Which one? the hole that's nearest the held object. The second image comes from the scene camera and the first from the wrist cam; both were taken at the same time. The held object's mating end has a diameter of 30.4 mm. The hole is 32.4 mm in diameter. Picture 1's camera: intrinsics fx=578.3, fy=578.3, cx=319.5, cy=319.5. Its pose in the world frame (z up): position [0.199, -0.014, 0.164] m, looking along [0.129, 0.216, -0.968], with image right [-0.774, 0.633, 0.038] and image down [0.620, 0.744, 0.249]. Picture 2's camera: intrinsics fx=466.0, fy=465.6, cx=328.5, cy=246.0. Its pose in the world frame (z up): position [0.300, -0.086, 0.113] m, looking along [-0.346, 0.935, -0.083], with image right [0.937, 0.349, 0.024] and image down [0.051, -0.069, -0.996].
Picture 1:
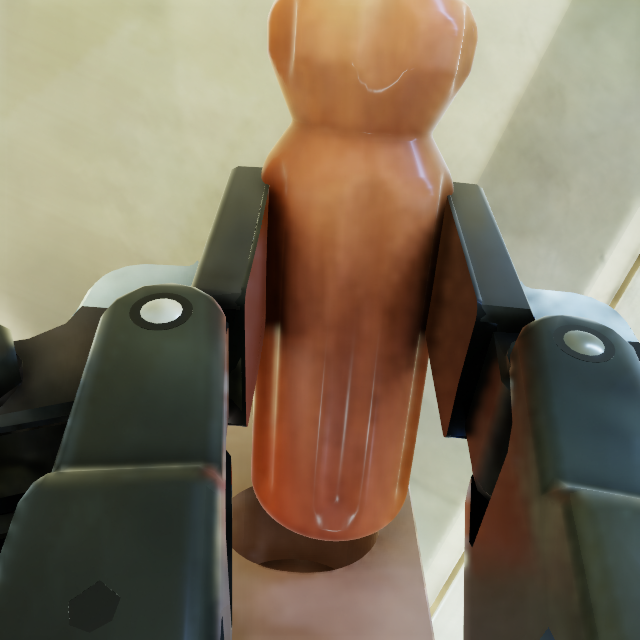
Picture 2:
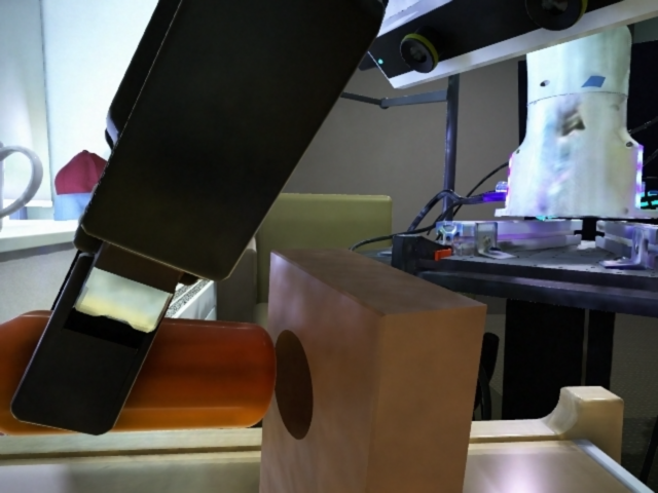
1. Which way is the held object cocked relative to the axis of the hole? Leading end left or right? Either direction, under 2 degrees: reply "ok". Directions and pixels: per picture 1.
ok
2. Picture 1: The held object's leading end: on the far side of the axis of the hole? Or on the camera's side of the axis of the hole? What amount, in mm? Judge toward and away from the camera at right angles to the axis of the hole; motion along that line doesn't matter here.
Camera's side, 1.8 mm
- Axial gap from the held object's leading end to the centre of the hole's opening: 7.2 mm
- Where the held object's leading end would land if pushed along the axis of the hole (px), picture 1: (325, 527)
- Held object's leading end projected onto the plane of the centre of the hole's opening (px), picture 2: (284, 370)
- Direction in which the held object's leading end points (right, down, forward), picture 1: [-0.07, 0.91, 0.40]
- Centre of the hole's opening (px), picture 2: (290, 383)
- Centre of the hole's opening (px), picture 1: (299, 519)
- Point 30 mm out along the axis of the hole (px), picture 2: (189, 399)
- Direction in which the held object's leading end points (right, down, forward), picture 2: [0.88, 0.15, 0.45]
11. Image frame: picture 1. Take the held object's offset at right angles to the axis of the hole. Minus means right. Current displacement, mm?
-5.3 mm
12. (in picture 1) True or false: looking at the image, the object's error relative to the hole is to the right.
True
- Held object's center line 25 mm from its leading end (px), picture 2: (179, 371)
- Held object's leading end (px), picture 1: (328, 495)
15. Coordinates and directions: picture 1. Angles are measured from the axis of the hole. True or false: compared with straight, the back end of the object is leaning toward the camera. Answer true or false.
true
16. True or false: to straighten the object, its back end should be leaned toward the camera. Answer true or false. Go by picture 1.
false
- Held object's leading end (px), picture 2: (262, 373)
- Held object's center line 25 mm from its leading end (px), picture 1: (339, 385)
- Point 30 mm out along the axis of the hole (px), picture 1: (308, 381)
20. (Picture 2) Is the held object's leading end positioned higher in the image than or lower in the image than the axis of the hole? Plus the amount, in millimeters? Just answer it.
Higher, 4.0 mm
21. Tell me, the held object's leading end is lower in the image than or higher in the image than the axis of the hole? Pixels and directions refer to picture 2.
Higher
